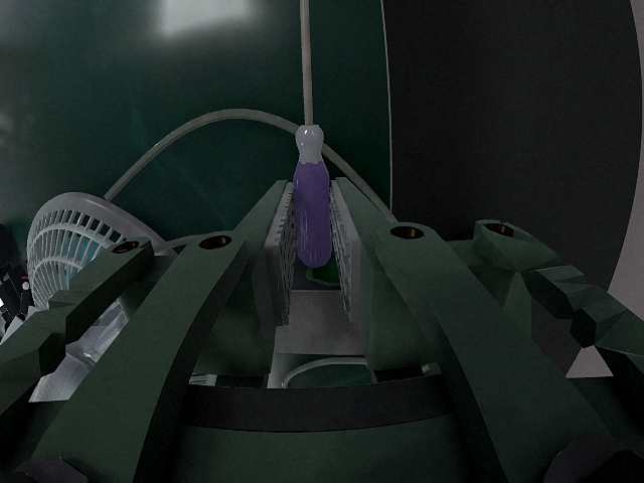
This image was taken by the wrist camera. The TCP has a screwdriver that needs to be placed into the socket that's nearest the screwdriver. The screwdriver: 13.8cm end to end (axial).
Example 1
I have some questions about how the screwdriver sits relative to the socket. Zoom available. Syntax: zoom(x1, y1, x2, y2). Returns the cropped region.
zoom(230, 130, 430, 330)
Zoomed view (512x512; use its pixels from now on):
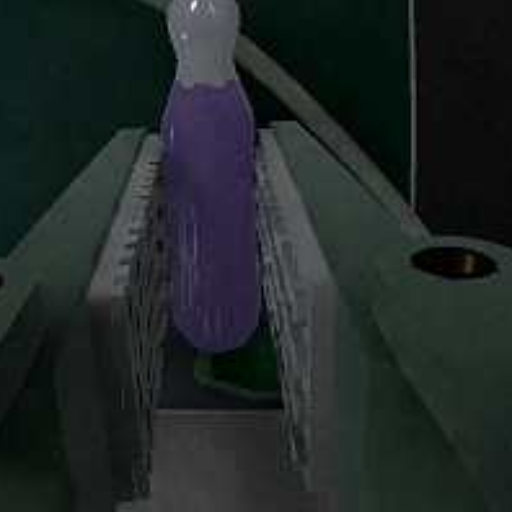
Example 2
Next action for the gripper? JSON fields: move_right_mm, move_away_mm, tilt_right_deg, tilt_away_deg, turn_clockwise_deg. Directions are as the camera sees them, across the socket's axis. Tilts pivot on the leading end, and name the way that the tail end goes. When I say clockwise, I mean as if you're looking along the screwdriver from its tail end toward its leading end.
{"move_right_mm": 8.4, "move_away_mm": -8.5, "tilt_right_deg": -1, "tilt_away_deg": 6, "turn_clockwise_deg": 0}
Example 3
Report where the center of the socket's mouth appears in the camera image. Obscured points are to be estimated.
(267, 360)
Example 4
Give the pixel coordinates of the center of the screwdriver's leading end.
(218, 337)
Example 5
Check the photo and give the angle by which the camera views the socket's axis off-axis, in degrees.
62°
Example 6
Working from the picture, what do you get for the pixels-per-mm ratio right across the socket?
5.8
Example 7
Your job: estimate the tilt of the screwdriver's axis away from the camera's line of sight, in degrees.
58°
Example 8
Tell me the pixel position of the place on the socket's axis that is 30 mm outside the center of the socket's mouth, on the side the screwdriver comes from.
(260, 192)
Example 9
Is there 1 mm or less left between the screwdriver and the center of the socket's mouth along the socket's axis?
Yes
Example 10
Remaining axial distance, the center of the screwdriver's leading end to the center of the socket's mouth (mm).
1 mm
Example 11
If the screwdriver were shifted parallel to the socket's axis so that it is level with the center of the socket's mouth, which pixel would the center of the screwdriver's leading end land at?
(218, 341)
